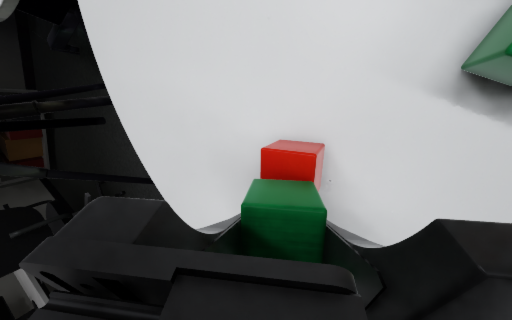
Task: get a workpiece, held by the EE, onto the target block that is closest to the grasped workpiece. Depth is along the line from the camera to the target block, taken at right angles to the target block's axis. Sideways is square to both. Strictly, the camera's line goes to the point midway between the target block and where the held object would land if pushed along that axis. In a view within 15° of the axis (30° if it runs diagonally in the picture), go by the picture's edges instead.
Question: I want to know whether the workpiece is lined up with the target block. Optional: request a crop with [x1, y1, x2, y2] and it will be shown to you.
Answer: [200, 120, 370, 290]
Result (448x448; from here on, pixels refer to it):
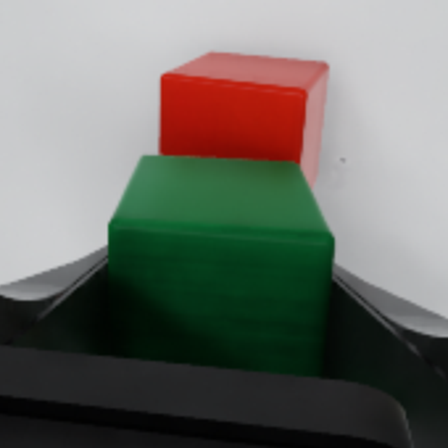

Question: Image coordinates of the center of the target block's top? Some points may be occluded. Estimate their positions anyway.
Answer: (222, 154)

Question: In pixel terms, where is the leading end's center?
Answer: (215, 229)

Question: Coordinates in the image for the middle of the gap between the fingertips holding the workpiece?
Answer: (212, 251)

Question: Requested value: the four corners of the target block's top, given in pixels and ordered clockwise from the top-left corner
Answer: (157, 74), (305, 91), (291, 238), (156, 204)

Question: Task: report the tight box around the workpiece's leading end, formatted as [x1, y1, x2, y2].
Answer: [139, 152, 299, 303]

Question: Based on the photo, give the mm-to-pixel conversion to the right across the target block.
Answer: 3.0

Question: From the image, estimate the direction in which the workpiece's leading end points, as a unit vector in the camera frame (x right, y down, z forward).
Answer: [0.13, -0.21, 0.97]

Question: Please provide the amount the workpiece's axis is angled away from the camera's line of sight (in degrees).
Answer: 26°

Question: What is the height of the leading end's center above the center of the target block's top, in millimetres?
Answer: 11.5 mm

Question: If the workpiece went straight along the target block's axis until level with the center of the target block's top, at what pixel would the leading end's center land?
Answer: (227, 213)

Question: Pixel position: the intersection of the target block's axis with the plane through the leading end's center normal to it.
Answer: (210, 166)

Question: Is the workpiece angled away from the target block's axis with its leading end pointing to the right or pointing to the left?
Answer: Left

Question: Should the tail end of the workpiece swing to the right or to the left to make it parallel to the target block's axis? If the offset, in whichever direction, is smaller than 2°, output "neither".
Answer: Left

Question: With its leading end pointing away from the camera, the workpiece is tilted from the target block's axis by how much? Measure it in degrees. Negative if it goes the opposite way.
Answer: 15

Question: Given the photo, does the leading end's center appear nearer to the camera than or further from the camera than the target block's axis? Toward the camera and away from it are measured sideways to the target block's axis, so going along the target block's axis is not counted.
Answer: Further

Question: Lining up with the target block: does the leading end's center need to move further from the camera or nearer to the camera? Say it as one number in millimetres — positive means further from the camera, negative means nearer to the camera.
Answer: -16.5

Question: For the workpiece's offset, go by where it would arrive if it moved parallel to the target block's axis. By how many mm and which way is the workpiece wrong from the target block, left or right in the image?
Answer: 13.9 mm right
